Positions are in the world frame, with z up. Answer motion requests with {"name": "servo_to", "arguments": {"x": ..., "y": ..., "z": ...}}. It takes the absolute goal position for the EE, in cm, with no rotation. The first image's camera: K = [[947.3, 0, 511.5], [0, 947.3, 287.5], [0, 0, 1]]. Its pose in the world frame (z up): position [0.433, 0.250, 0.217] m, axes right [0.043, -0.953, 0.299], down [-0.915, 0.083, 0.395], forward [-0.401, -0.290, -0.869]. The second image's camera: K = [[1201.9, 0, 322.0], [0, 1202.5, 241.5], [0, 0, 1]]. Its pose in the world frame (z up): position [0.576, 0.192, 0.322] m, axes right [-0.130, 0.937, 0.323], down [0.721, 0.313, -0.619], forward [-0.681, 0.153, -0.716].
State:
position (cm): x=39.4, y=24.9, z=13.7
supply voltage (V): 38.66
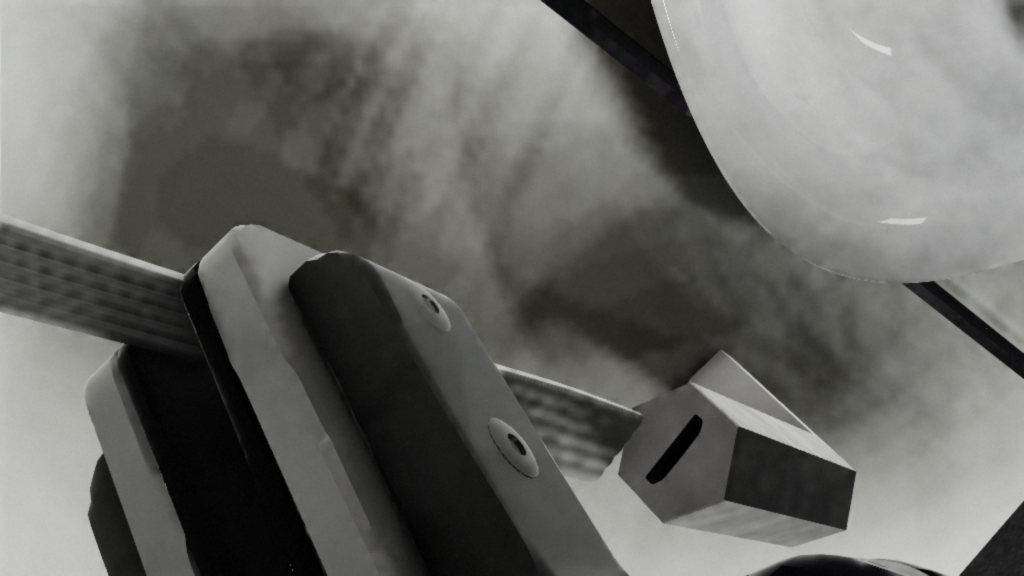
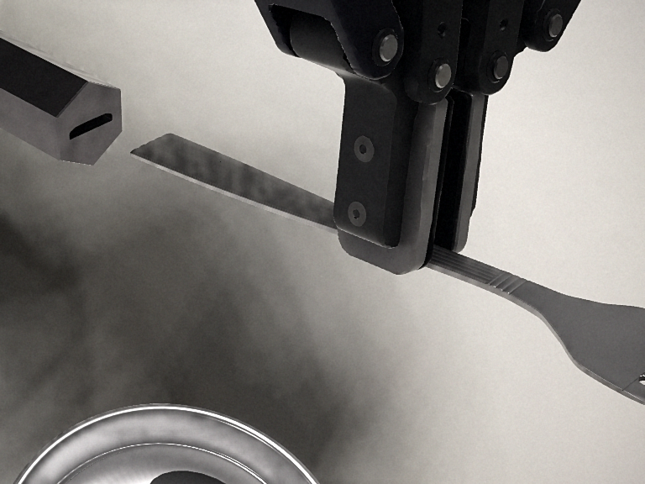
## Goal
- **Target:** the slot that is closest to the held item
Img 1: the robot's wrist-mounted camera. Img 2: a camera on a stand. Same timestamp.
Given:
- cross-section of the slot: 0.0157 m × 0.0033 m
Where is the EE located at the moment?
x=39.4, y=24.9, z=13.7
